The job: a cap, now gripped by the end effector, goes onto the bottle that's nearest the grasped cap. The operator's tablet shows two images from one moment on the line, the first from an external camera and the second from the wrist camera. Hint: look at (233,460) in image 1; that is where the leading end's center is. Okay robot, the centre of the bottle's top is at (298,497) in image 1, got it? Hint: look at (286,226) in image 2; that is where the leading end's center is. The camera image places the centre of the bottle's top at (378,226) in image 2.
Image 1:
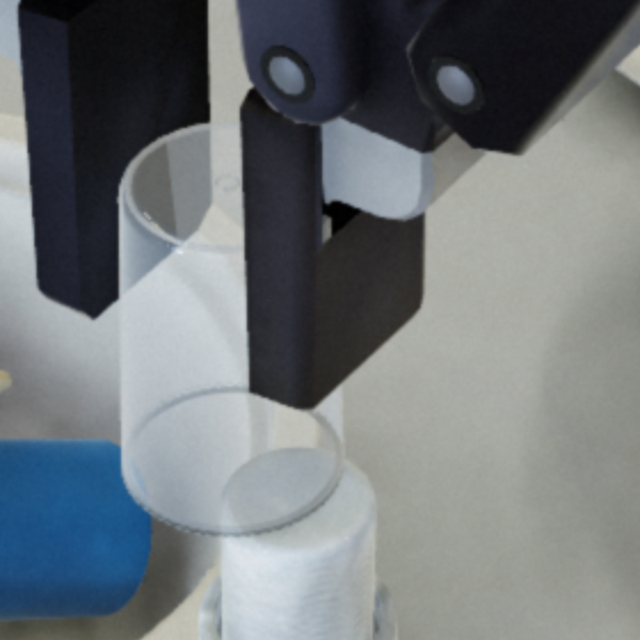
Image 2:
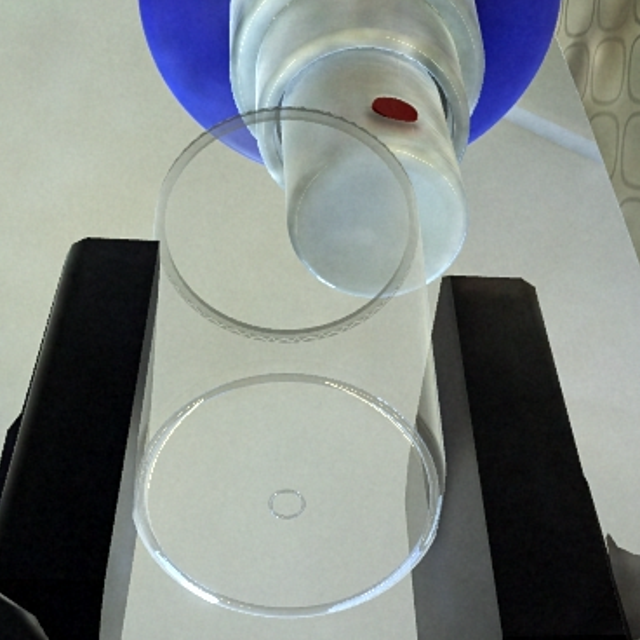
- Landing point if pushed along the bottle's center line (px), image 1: (233,467)
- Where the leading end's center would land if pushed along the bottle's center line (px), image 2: (286,221)
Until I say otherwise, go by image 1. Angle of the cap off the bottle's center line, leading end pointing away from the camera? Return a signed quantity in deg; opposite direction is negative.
-1
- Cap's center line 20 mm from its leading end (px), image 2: (286,357)
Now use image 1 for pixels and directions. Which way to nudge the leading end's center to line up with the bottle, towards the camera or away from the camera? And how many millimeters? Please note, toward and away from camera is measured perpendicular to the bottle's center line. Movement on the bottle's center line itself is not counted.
5 mm towards
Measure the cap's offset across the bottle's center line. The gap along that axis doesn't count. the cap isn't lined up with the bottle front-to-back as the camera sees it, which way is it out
back, away from the camera
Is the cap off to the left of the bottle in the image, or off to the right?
It's off to the left.
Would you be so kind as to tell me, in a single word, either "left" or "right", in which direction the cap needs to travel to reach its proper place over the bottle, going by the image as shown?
right
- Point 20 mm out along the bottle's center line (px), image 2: (394,361)
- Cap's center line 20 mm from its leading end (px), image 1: (230,314)
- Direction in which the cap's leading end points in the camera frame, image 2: [0.01, -0.44, 0.90]
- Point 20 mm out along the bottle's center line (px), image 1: (295,354)
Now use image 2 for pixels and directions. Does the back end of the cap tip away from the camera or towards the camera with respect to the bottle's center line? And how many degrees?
2° towards
